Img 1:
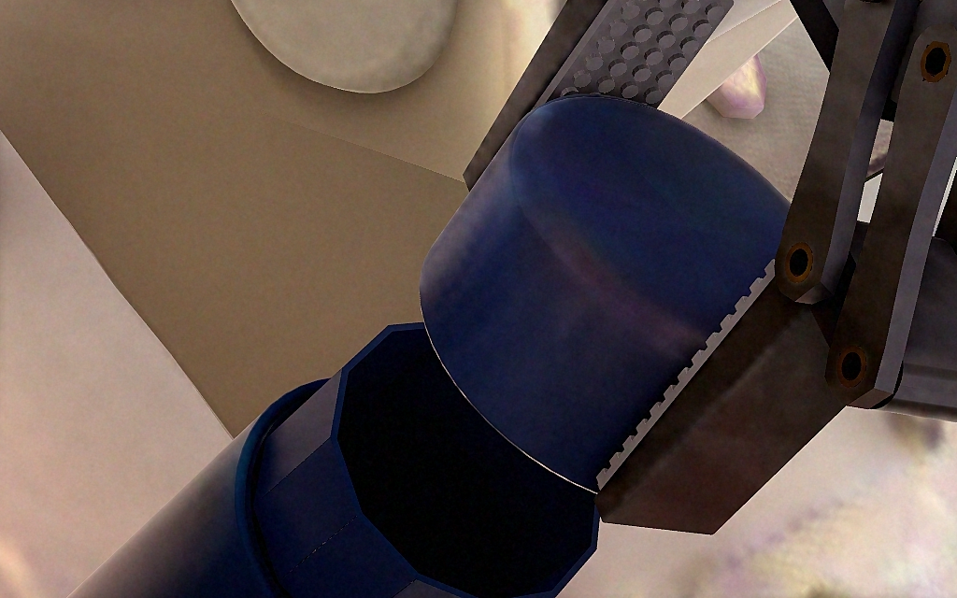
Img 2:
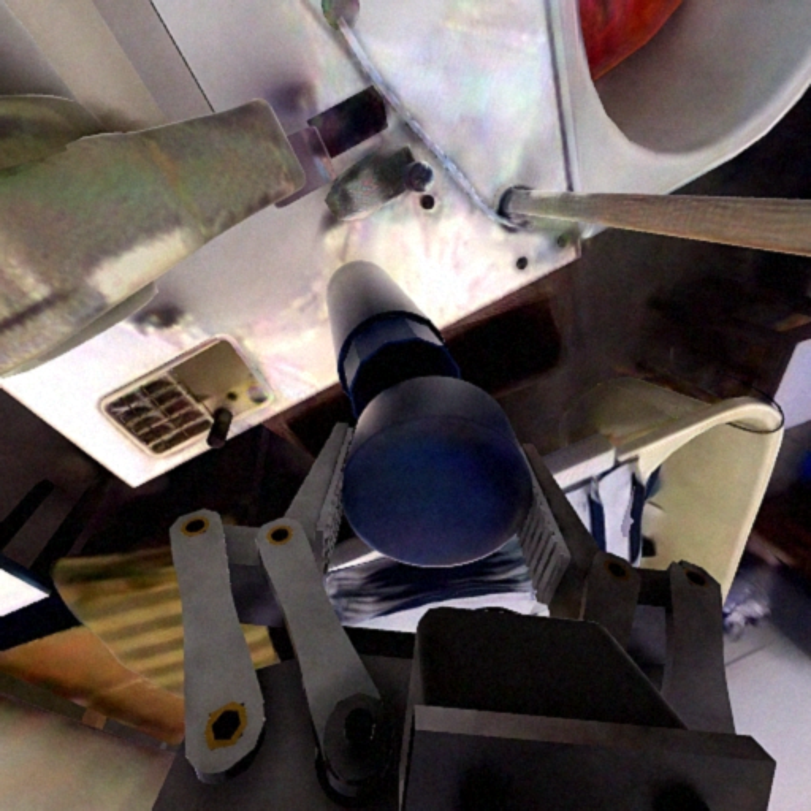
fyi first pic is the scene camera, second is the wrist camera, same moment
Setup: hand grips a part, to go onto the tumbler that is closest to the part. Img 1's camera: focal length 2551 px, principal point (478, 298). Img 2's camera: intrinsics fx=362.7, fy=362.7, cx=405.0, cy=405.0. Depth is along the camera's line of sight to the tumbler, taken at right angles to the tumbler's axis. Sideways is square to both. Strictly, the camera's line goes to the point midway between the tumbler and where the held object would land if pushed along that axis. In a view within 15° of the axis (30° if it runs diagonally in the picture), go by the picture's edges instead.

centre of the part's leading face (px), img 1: (584, 361)
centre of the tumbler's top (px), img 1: (471, 459)
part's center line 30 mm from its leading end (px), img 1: (676, 242)
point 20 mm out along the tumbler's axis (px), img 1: (528, 413)
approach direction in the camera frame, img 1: [-0.52, 0.46, 0.72]
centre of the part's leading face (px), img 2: (432, 447)
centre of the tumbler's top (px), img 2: (406, 392)
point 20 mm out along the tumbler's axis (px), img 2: (416, 412)
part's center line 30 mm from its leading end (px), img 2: (435, 496)
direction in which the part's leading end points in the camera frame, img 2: [0.03, -0.46, 0.89]
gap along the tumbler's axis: 43.1 mm
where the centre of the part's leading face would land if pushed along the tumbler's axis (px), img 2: (408, 397)
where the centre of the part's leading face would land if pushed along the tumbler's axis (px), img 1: (457, 464)

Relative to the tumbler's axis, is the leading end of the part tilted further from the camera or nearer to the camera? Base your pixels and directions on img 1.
nearer

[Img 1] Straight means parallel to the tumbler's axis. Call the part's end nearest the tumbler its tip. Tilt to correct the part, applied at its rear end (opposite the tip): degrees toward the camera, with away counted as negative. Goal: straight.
11°

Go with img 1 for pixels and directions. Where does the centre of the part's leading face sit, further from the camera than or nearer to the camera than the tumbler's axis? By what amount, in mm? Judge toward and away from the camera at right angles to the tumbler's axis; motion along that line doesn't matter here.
nearer, 3.4 mm

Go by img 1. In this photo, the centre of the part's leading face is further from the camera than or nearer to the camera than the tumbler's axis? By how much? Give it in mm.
nearer, 3.4 mm
